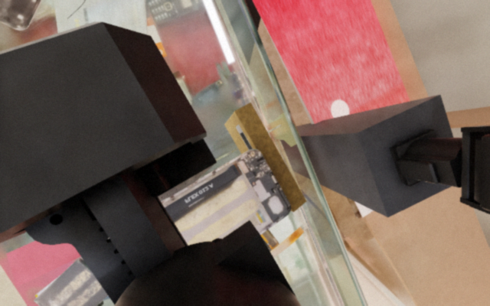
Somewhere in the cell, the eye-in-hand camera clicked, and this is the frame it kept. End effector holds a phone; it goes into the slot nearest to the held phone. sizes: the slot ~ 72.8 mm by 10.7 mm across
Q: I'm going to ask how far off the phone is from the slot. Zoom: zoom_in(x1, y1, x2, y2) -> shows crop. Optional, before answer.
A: zoom_in(150, 70, 380, 300)
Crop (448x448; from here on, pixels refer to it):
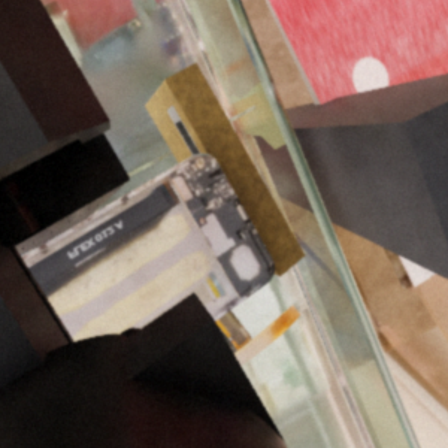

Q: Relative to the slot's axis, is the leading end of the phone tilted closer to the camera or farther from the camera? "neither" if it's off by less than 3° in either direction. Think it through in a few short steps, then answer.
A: If it were straight, the phone would be seen about 70° from end-on
It's seen about 74° from end-on
Its tail end leans 74 - 70 = 4° farther from the camera, so its leading end points closer to the camera
Final answer: closer

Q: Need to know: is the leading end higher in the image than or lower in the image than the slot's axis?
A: lower

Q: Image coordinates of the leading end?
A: (243, 210)

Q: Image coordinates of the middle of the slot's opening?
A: (210, 178)

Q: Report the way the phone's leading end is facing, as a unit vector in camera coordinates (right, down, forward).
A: [0.84, -0.50, 0.21]

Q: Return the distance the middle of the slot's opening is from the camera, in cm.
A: 18.3 cm

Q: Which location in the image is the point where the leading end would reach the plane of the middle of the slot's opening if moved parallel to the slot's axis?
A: (251, 204)
